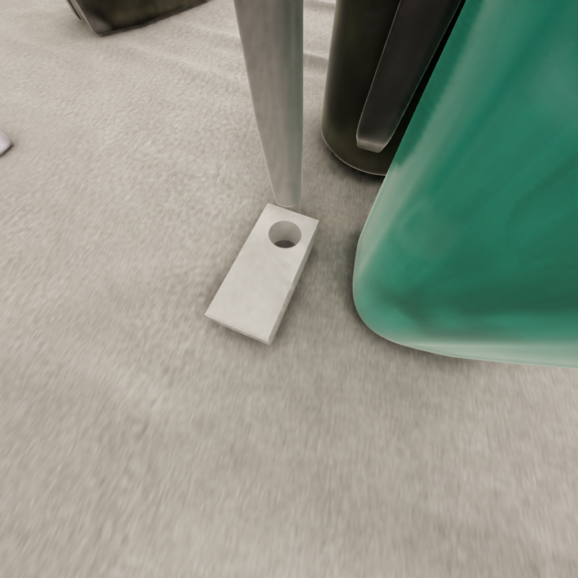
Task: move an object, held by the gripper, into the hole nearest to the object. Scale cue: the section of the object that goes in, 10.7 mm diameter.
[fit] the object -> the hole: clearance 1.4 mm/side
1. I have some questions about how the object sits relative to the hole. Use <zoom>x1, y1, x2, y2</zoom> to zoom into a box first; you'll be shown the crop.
<zoom>170, 110, 410, 350</zoom>
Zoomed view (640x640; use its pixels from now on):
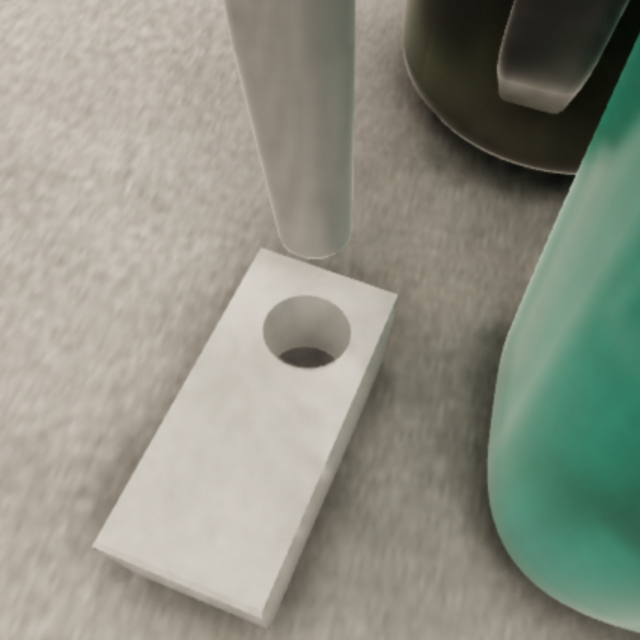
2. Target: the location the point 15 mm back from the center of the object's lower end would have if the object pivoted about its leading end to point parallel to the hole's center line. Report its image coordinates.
(320, 130)
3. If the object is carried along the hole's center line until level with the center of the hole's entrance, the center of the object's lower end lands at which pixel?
(314, 314)
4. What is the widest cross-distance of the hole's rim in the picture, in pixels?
88 px
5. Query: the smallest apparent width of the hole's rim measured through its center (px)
73 px
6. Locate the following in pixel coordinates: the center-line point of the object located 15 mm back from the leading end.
(304, 115)
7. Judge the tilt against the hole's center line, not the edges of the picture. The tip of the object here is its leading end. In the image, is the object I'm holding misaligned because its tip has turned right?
Yes
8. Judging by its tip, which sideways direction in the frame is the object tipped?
Right
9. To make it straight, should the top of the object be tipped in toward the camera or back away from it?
It should be tipped 10.4 degrees in toward the camera.
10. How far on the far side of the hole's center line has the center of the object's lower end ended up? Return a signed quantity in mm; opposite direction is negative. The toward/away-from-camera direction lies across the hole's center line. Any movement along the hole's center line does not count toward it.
3.1
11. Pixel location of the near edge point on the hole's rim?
(305, 369)
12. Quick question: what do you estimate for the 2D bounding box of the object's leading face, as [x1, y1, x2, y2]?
[281, 220, 352, 265]
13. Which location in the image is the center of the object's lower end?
(316, 242)
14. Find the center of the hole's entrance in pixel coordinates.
(306, 330)
